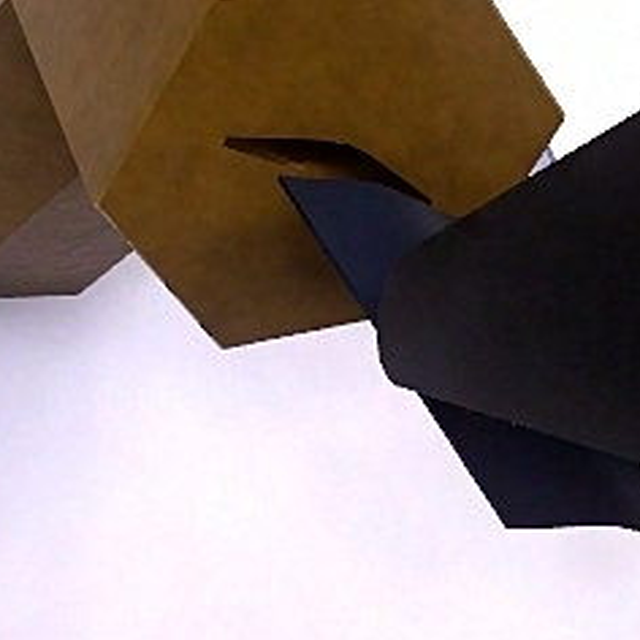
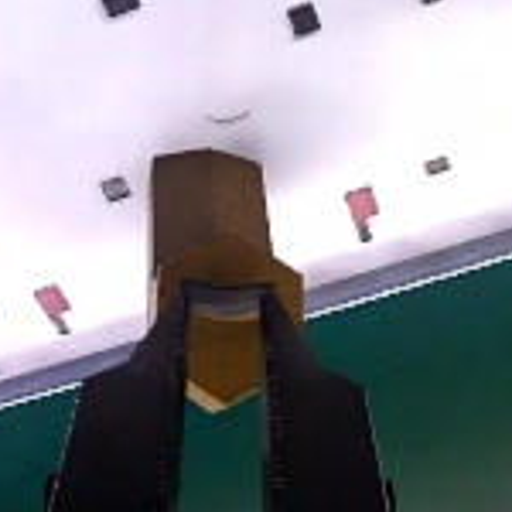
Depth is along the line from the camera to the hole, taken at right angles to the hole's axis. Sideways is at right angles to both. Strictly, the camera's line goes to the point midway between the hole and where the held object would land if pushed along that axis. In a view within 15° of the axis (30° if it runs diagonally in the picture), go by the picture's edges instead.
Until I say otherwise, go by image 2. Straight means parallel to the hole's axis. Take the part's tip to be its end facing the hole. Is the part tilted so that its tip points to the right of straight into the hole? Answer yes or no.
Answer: yes
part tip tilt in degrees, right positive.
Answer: 5.9
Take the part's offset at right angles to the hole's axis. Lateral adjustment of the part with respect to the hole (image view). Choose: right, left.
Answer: Right
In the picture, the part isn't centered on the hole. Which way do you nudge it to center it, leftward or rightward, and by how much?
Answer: Rightward, 2 mm
